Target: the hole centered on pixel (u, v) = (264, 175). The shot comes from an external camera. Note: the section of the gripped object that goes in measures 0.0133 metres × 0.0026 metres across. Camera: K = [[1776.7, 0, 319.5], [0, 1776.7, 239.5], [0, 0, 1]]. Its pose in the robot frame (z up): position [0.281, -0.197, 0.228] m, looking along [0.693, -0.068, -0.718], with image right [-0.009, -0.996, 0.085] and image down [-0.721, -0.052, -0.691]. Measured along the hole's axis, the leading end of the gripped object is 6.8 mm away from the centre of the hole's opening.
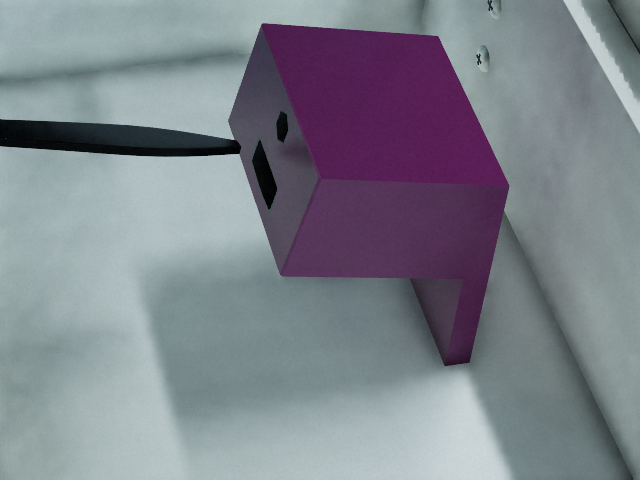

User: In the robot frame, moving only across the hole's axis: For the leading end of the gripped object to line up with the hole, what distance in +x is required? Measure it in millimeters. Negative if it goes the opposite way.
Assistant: -6
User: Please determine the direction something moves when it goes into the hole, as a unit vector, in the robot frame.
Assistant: [0.25, -0.94, -0.22]
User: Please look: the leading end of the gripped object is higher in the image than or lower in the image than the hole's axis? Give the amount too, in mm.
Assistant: higher, 7 mm
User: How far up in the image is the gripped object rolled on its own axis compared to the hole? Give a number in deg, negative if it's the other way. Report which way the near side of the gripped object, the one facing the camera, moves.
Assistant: 15
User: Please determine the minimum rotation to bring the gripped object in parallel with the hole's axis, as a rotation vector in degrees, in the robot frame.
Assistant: [-2, 0, -2]
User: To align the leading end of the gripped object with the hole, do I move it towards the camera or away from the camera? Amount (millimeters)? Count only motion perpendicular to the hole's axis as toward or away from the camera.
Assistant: towards, 2 mm
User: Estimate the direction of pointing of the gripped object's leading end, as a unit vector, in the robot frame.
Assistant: [0.27, -0.93, -0.25]
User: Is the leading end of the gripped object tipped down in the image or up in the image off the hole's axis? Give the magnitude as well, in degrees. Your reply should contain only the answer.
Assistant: 0°
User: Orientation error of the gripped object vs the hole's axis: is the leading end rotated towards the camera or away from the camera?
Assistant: away
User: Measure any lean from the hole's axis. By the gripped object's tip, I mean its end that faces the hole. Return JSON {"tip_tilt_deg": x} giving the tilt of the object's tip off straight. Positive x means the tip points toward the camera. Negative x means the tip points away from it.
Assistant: {"tip_tilt_deg": -3}
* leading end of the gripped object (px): x=238, y=147
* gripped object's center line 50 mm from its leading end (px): x=53, y=137
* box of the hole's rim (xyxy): [252, 139, 276, 209]
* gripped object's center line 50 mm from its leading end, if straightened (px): x=50, y=138
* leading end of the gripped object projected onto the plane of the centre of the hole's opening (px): x=263, y=148
